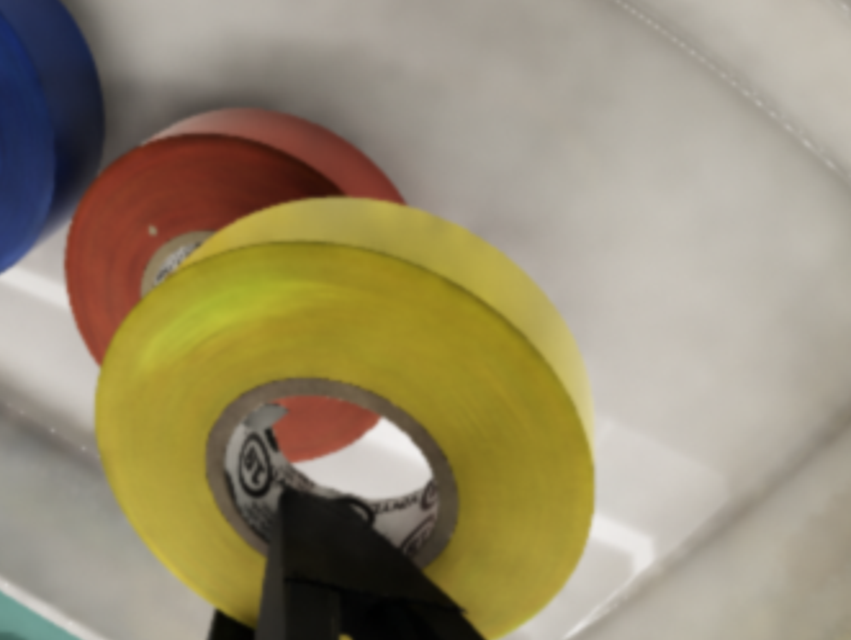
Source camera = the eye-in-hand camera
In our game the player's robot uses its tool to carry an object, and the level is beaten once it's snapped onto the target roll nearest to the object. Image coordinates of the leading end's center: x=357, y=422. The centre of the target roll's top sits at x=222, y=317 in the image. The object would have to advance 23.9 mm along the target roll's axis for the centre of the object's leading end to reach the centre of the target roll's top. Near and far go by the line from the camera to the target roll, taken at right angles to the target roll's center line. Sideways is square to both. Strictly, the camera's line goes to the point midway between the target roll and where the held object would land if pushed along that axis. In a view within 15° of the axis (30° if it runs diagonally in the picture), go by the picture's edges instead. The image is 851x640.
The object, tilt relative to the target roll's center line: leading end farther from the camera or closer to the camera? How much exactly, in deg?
4° farther

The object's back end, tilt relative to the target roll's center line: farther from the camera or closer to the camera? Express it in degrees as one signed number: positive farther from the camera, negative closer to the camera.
-4

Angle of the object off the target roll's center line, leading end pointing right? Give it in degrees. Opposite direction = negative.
0

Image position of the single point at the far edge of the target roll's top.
x=162, y=431

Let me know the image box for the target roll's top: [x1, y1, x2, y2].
[62, 133, 411, 462]

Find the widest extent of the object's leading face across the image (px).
459

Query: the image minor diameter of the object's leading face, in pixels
375

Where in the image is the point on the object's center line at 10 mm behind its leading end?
x=341, y=458

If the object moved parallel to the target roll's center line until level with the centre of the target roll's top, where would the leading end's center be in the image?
x=393, y=347

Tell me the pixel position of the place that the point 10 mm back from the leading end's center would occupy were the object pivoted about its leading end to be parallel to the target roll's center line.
x=339, y=460

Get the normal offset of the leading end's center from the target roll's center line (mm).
34.4
